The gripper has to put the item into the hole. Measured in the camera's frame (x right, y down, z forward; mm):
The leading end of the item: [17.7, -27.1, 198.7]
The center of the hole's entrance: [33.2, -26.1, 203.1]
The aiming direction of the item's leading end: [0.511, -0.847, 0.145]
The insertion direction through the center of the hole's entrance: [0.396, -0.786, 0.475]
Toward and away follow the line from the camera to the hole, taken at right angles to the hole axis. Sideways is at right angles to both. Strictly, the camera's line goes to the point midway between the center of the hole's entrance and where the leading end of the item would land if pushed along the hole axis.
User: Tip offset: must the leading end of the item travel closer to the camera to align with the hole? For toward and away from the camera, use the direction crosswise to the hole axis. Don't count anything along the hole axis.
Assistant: no
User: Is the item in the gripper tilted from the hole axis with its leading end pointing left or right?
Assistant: right
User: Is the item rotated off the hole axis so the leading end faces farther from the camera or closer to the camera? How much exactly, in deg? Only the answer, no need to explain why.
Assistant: closer, 20 degrees
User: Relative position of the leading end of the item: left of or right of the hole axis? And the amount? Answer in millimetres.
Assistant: left, 14.1 mm
